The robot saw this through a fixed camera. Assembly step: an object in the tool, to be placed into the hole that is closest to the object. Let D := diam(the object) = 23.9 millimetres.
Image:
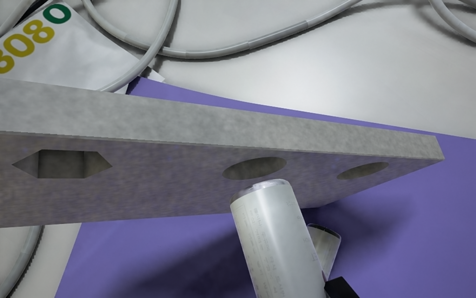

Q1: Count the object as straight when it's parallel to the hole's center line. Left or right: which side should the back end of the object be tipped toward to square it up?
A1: Left
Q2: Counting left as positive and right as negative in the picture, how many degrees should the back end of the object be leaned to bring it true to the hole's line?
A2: 7°
